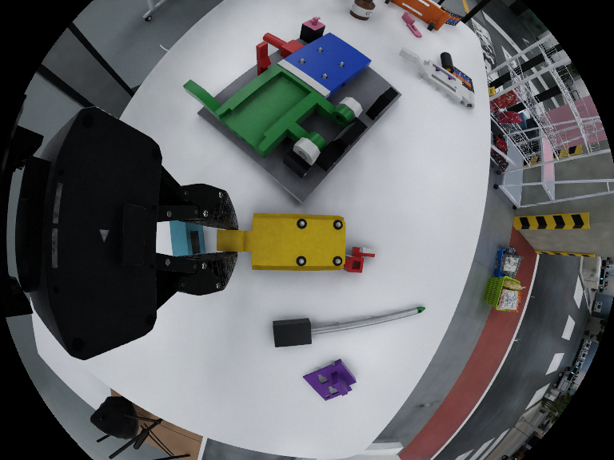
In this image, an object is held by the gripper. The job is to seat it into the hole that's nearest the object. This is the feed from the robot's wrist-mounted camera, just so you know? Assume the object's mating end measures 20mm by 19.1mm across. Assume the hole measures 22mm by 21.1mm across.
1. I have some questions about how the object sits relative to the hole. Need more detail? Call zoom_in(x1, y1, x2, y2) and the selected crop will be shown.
zoom_in(170, 180, 300, 310)
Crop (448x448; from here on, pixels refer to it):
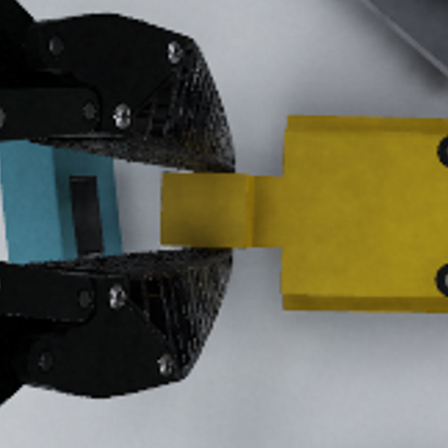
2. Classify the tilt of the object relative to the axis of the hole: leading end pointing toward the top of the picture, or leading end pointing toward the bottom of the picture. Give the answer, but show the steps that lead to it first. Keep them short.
Leading end at (170, 209)
50 mm back along its center line: (345, 213)
If it were straight, that would be at (344, 190)
The difference has a component of 22.9 px toward the bottom of the picture
At about 3.61 px/mm, that's 22.9 / 3.61 = 6.3 mm
Its rear end leans asin(6.3 / 50) = 7° that way, so its leading end points toward the top of the picture
So: Up
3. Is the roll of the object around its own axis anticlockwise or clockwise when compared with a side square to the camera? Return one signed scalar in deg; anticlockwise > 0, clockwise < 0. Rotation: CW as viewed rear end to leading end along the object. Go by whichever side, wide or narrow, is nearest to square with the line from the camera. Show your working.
Across its leading end, its midline runs from (169, 244) to (171, 173)
Square to the camera, that would run from (169, 244) to (171, 173)
So it's rolled about 0°
So: 0
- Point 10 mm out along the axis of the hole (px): (118, 213)
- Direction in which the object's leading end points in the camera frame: [-0.99, -0.02, -0.12]
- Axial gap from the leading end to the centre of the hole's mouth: 26.7 mm
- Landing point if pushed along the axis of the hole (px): (83, 218)
